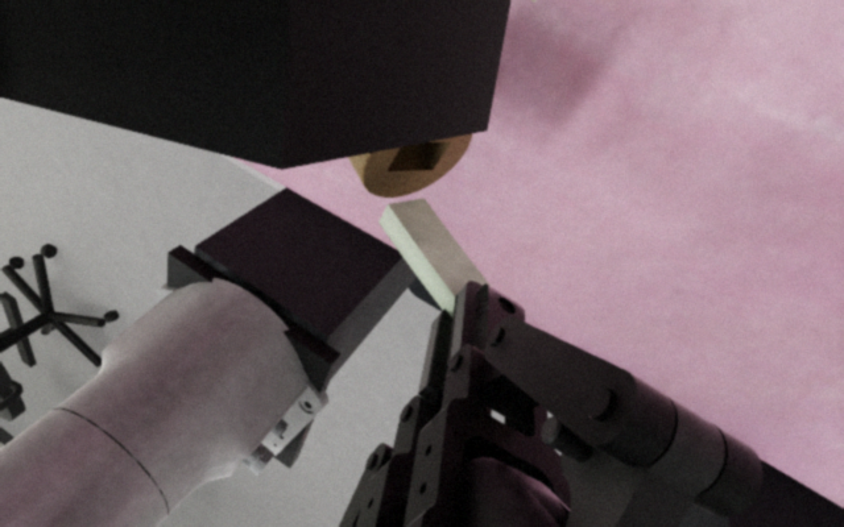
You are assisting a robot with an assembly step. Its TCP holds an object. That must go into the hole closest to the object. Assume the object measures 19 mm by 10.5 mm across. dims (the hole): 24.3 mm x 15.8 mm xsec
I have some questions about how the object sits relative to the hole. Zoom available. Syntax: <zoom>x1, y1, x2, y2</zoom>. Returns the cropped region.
<zoom>270, 100, 540, 370</zoom>
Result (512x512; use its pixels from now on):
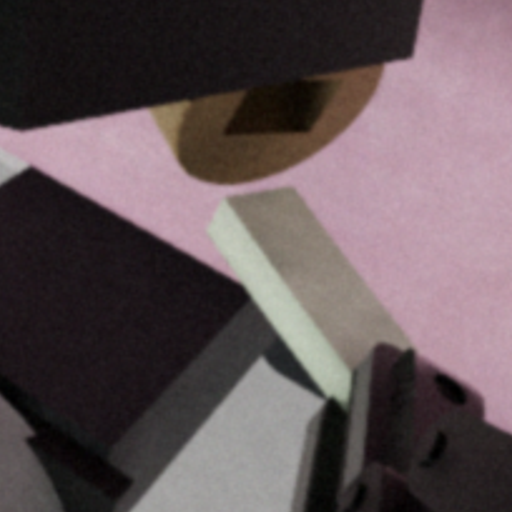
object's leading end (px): (250, 208)
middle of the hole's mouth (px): (283, 107)
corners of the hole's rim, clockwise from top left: (254, 79), (344, 79), (309, 132), (221, 135)
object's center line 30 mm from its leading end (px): (335, 317)
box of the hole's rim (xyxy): [221, 79, 344, 135]
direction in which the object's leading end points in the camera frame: [-0.56, -0.74, 0.38]
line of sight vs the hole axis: 58.1°

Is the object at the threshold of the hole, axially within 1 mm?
no
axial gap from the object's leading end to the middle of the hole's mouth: 16 mm
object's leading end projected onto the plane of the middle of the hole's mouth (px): (216, 151)
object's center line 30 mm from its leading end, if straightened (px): (320, 327)

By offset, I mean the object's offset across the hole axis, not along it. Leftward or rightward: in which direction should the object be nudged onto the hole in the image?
Rightward

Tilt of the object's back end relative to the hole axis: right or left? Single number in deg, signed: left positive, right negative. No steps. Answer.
-6.6

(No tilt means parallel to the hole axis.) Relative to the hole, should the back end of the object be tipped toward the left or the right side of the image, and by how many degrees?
Toward the left side, 6.6 degrees

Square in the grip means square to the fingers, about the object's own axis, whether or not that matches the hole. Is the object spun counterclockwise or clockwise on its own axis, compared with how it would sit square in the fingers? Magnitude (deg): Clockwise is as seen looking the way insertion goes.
counterclockwise, 9.1°
